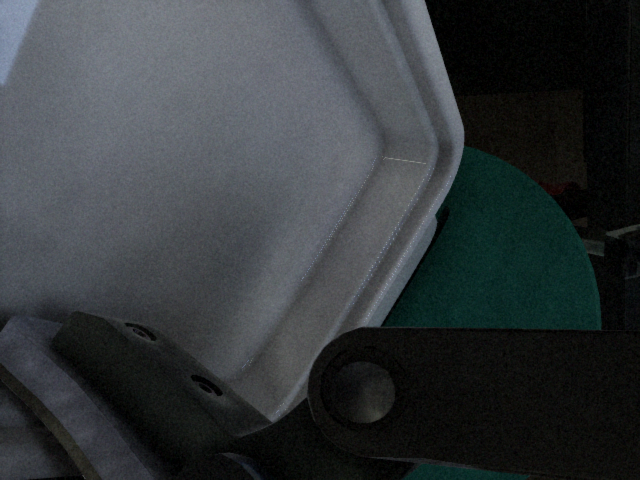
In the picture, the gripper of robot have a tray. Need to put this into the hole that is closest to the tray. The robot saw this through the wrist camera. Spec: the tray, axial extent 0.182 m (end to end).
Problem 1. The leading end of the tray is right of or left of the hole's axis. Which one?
right
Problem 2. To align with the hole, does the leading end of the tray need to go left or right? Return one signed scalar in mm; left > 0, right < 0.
3
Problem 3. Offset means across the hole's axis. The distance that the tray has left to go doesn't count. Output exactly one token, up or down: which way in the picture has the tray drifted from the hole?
down
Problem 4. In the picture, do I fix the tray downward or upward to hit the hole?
Fix it upward in the picture.
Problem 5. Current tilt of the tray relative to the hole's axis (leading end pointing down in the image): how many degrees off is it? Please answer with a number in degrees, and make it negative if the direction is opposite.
-1
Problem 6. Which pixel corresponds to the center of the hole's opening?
(388, 308)
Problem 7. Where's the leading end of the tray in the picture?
(388, 309)
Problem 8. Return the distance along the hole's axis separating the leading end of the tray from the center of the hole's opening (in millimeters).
12 mm
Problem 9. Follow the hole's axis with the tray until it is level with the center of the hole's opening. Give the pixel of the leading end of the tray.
(399, 317)
